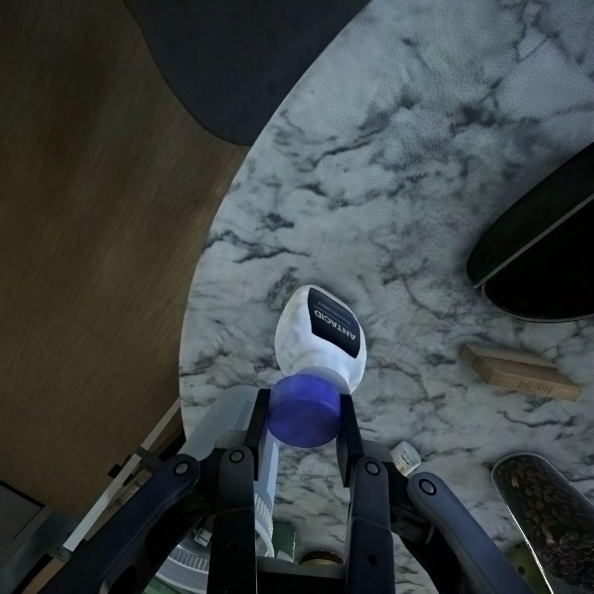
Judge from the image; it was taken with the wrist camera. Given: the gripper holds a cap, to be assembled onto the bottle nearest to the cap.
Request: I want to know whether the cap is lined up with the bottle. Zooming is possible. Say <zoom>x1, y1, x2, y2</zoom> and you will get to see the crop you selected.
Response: <zoom>200, 300, 370, 470</zoom>
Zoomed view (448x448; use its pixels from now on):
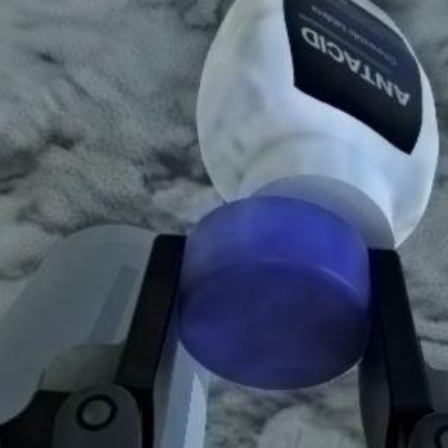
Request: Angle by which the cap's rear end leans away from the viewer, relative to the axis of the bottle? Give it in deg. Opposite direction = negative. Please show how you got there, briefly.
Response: Leading end at [275, 265]
10 mm back along its center line: [274, 307]
If it were straight, that would be at [271, 300]
The difference has a component of 7.0 px away from the viewer
At about 4.12 px/mm, that's 7.0 / 4.12 = 1.7 mm
Its rear end leans asin(1.7 / 10) = 10° that way, so its leading end points toward the viewer
Final answer: 10
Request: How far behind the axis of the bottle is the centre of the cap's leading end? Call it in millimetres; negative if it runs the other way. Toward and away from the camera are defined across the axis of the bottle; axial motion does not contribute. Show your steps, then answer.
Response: Leading end at [275, 265], bottle at [311, 247]
Gap along the axis ≈ 4.5 mm
Pushed straight on, it lands at [277, 250]
Its miss has a component of 6.8 px away from the viewer
Scale that way ≈ 3.88 px/mm
Offset = 6.8 / 3.88 = 1.8 mm
Final answer: 1.8
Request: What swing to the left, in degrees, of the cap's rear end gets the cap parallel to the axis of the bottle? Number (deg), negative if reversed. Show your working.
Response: Leading end at [275, 265]
10 mm back along its center line: [274, 307]
If it were straight, that would be at [271, 300]
The difference has a component of 2.6 px to the right
At about 5.13 px/mm, that's 2.6 / 5.13 = 0.5 mm
Its rear end leans asin(0.5 / 10) = 3° that way, so its leading end points to the left
Final answer: 3
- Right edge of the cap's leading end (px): [371, 271]
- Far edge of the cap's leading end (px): [271, 327]
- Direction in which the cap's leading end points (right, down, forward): [0.06, -0.47, 0.88]
